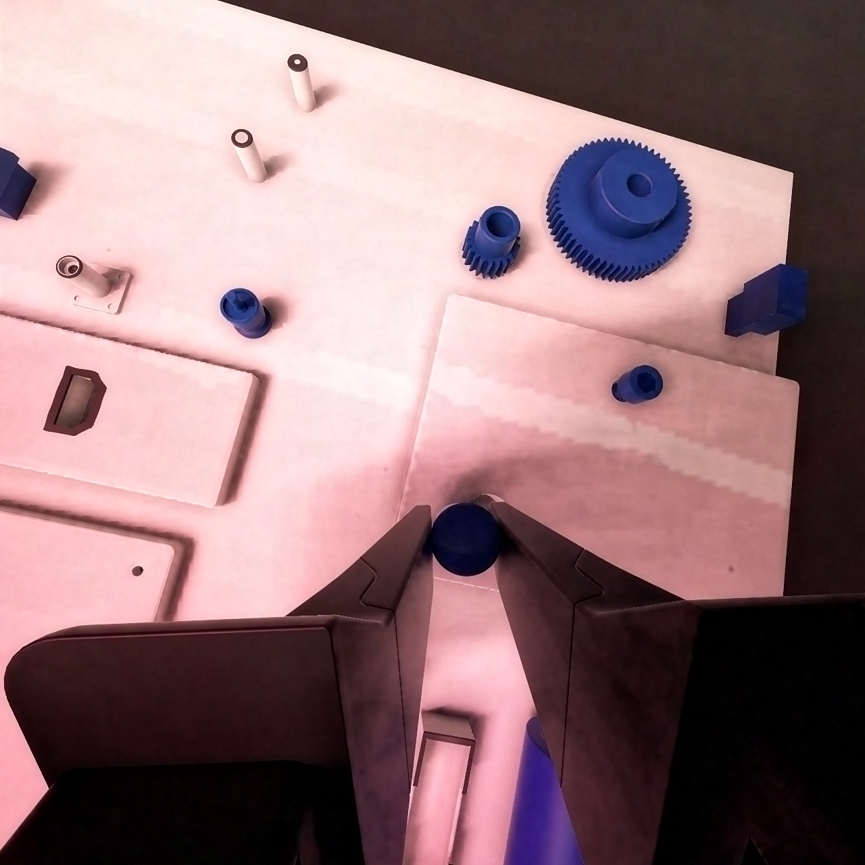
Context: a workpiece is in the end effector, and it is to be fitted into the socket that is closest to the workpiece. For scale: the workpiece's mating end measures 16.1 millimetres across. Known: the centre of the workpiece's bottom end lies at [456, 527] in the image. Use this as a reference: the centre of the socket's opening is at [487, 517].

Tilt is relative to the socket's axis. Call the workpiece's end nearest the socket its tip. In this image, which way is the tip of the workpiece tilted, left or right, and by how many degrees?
Right, 7 degrees
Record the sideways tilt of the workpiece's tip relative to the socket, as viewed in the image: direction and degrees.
Right, 7°
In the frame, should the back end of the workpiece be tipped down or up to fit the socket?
down
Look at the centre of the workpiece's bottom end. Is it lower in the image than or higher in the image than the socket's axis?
Lower
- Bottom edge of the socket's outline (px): [487, 541]
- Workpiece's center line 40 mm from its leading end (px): [462, 535]
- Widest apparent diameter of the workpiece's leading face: 48 px
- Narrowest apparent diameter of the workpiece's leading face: 46 px
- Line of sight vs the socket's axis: 14 deg
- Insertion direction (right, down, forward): [-0.10, 0.13, 0.99]
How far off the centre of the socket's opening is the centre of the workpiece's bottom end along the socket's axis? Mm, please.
Hard to tell from nearly end-on: roughly 2 to 18 mm. A side view would help.
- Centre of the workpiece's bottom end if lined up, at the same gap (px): [490, 518]
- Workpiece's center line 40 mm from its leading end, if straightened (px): [482, 544]
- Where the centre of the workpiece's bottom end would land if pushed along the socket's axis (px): [454, 525]
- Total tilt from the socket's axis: 8 deg
